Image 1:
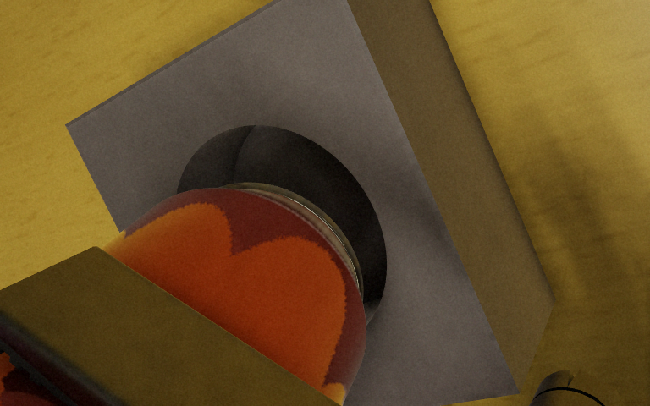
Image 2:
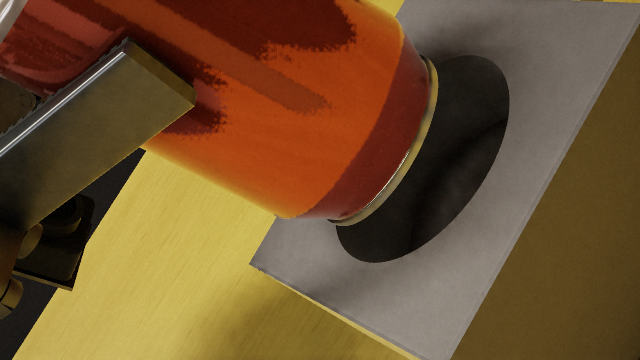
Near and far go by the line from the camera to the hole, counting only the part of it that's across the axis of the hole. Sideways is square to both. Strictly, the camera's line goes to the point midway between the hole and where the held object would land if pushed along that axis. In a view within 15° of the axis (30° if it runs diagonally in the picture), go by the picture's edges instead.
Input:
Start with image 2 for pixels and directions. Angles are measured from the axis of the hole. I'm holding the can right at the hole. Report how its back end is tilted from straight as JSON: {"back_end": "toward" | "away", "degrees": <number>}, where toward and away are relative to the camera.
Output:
{"back_end": "away", "degrees": 6.4}
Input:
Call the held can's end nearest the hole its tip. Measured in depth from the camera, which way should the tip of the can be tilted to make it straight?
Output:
Away from the camera
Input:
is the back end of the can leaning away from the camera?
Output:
yes
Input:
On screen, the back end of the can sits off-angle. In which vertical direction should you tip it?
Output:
Up
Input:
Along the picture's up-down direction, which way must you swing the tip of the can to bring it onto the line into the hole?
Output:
Downward
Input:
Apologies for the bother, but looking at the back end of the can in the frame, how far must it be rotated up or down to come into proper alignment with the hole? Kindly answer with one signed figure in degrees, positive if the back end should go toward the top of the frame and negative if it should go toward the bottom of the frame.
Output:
+6.0°
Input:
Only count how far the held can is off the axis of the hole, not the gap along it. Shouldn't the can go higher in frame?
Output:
Yes
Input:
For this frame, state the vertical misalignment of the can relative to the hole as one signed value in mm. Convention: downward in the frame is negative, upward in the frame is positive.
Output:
-2.7 mm
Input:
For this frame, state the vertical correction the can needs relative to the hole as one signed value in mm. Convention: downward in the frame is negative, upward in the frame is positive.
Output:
+2.7 mm
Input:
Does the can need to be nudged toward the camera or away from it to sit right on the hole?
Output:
Toward it
